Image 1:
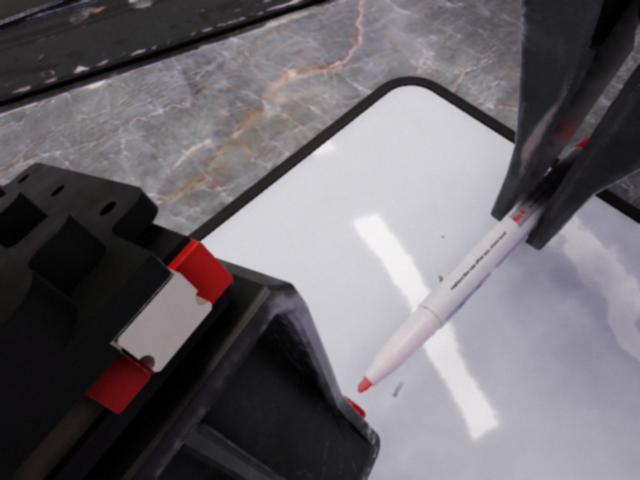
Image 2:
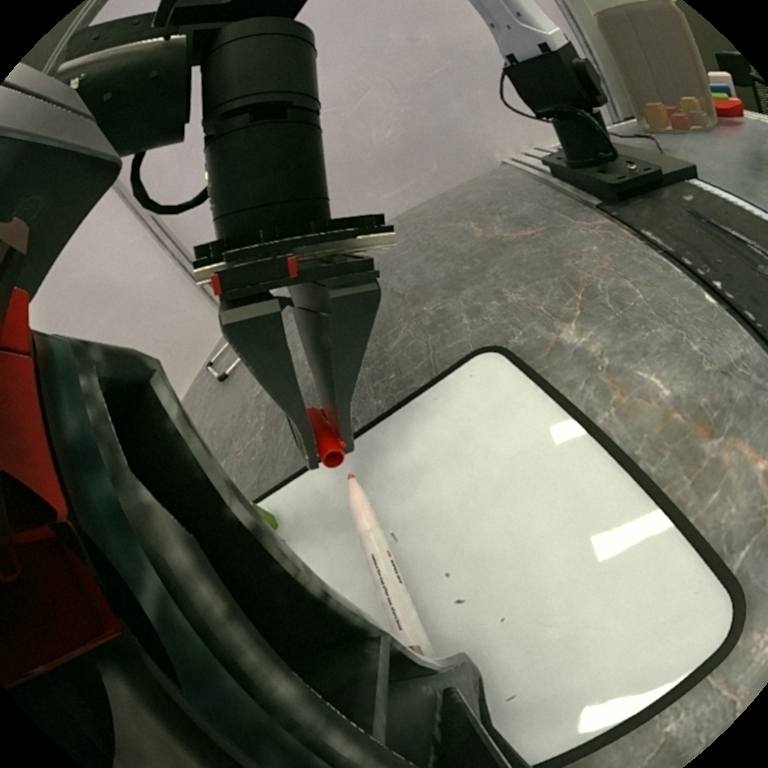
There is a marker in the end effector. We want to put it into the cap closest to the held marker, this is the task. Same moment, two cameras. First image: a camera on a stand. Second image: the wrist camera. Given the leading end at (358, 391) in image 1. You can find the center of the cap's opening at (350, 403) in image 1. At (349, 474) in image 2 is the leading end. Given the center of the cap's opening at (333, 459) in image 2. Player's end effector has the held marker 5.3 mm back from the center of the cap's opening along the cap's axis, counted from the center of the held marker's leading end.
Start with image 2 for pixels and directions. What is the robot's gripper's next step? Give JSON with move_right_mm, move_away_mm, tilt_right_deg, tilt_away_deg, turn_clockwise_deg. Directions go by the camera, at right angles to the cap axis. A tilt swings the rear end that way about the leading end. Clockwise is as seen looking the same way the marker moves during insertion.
{"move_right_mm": -3.1, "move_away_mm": -7.4, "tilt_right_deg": 8, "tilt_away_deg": -6, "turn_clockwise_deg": 0}
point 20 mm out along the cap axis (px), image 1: (389, 344)
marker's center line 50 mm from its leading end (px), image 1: (462, 282)
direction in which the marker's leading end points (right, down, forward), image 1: [-0.71, 0.61, -0.35]
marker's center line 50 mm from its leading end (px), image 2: (385, 574)
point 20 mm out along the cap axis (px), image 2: (349, 488)
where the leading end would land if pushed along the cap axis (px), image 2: (345, 466)
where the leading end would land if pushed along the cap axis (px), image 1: (348, 407)
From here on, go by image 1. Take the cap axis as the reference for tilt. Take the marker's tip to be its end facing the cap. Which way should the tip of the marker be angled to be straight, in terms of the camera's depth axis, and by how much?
Away from the camera, 1.9°
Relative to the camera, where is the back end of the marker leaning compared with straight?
Away from the camera
